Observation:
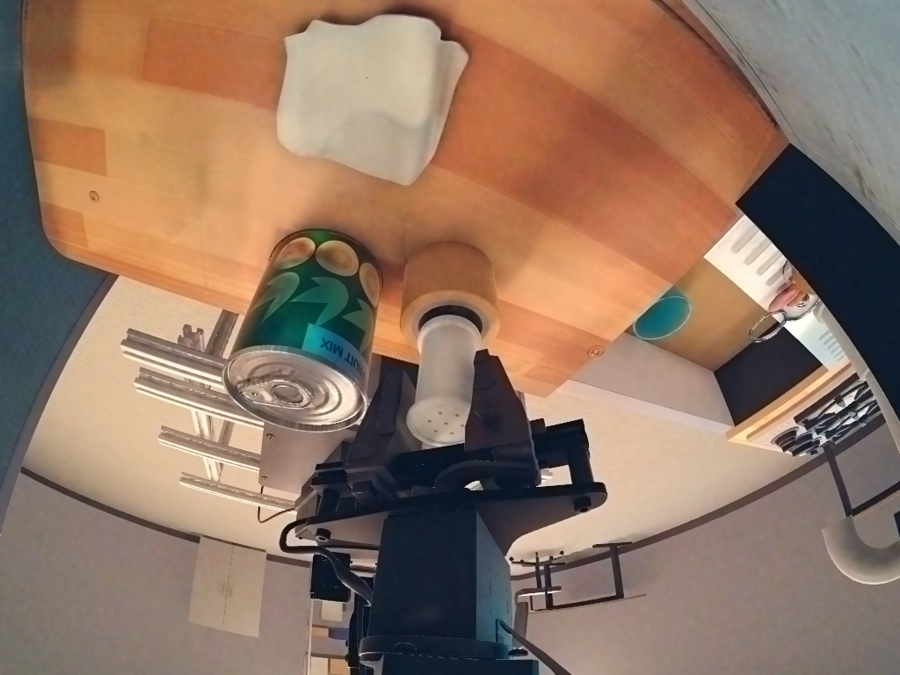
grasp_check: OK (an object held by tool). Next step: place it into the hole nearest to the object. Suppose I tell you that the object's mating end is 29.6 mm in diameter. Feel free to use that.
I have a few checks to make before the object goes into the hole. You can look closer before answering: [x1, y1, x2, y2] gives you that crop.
[330, 230, 560, 460]
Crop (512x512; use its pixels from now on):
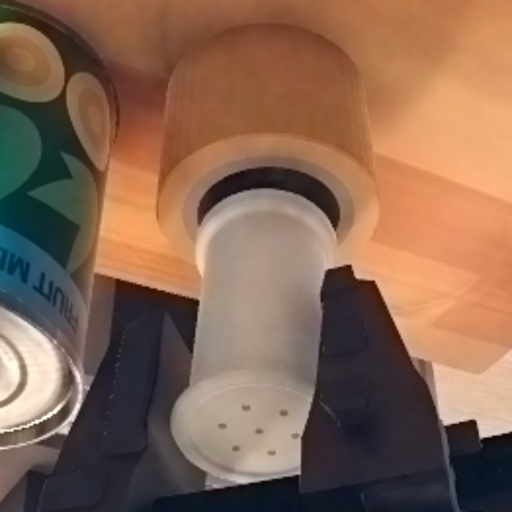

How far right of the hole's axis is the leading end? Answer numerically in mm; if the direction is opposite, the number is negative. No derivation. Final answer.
-0.6

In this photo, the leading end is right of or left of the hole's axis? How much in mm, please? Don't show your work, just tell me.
Left, 0.6 mm

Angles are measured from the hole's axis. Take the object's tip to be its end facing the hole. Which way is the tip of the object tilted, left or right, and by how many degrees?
Right, 2 degrees

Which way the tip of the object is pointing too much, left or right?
It points too much to the right.

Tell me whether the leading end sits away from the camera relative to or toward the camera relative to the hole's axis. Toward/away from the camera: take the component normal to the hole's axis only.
Away

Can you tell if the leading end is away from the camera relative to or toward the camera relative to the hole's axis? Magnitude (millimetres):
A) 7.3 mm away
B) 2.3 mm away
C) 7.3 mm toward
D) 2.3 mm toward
B

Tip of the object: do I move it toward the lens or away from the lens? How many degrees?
Toward the lens, 12°

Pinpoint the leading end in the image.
(266, 244)

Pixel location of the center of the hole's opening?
(268, 217)

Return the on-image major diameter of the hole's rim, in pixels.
143 px

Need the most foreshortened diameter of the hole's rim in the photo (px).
95 px

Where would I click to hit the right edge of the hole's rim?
(340, 216)

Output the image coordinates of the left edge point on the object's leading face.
(196, 244)

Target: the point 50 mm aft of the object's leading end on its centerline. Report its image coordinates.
(259, 429)

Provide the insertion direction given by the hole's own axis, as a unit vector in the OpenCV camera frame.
[-0.02, -0.77, 0.64]

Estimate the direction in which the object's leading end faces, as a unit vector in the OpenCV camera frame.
[0.02, -0.62, 0.79]

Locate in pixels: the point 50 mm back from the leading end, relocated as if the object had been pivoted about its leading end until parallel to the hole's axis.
(270, 461)

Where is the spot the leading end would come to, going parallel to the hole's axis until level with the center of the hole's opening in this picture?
(266, 224)

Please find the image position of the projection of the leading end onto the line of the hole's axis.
(269, 237)
